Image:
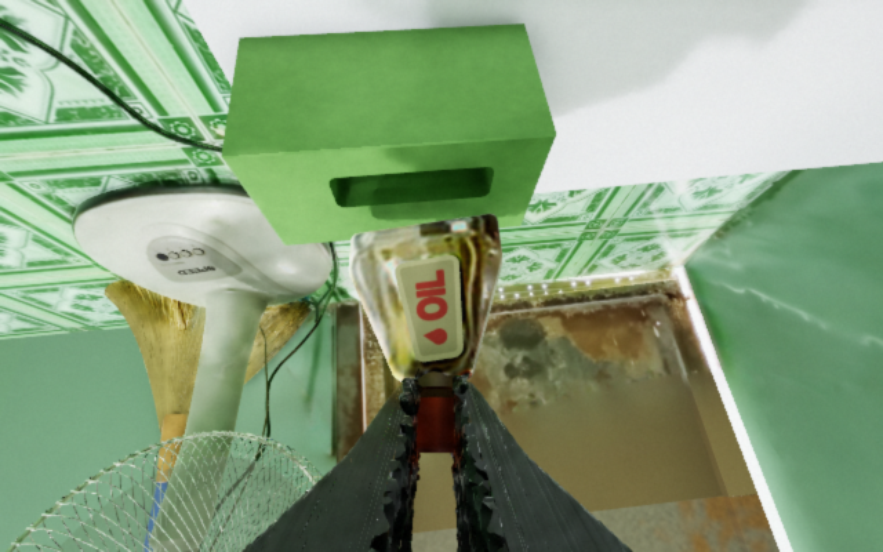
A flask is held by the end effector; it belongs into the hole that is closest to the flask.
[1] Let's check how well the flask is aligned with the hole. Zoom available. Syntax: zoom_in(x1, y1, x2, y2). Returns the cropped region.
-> zoom_in(220, 82, 690, 552)
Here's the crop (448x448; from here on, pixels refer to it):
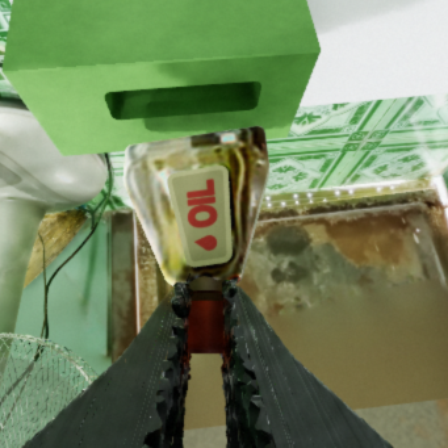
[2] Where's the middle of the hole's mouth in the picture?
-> (184, 101)
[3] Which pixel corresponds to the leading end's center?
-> (195, 141)
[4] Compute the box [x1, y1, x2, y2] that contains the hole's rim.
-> [102, 80, 263, 120]
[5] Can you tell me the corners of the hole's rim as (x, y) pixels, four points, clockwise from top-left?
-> (102, 92), (263, 80), (256, 109), (113, 120)
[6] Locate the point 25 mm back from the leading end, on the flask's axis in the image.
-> (202, 217)
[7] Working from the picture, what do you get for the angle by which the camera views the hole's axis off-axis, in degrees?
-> 53
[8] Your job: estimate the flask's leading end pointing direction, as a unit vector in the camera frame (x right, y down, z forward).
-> [-0.09, -0.91, 0.41]
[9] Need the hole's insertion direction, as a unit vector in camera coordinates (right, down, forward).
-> [-0.11, -0.91, 0.40]
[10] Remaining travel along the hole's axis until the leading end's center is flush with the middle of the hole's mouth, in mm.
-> 11.2 mm
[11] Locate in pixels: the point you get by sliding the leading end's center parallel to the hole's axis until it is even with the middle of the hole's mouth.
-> (192, 111)
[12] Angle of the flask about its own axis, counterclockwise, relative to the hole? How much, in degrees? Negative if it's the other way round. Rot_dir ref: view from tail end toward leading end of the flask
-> +9
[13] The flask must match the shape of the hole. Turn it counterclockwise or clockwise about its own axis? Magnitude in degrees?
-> 9° clockwise
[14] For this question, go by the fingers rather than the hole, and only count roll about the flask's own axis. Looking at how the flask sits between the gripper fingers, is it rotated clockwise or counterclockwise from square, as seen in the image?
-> Counterclockwise
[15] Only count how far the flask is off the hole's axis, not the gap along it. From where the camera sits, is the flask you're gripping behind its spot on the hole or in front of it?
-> Behind
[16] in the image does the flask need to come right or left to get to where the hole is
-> left
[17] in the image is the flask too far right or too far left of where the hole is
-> too far right
